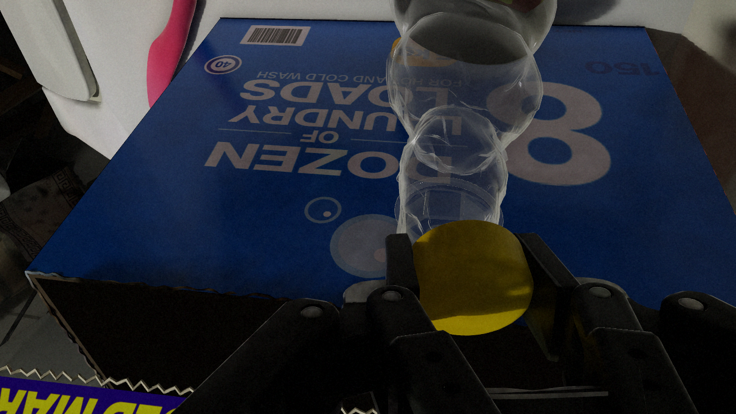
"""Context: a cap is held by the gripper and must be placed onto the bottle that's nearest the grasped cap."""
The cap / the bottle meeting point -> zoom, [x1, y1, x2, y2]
[350, 110, 630, 390]
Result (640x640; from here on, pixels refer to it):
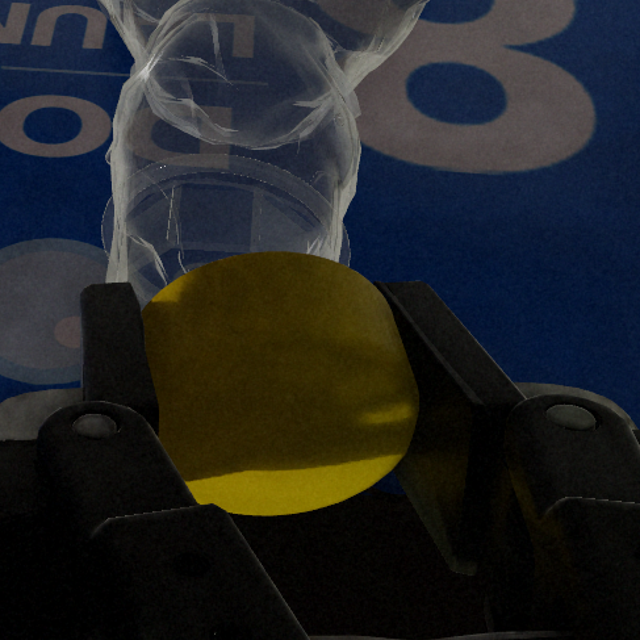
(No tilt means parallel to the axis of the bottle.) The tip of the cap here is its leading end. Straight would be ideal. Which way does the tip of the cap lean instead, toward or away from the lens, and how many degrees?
Away from the lens, 3.0°
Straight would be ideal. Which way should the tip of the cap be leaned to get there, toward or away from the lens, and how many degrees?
Toward the lens, 3.0°
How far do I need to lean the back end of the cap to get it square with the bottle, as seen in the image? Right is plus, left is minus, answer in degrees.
-11.4°
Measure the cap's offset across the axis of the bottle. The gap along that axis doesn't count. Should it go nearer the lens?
No
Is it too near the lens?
Yes
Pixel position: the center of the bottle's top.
(210, 317)
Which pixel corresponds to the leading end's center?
(260, 346)
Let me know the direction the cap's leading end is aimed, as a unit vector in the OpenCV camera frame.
[-0.03, -0.65, 0.76]
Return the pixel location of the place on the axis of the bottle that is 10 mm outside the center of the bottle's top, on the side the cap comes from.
(205, 374)
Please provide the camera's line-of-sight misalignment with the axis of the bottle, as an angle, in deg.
47.8
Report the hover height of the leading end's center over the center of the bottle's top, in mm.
5.4
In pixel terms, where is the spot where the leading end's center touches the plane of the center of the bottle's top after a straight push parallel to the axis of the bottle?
(261, 316)
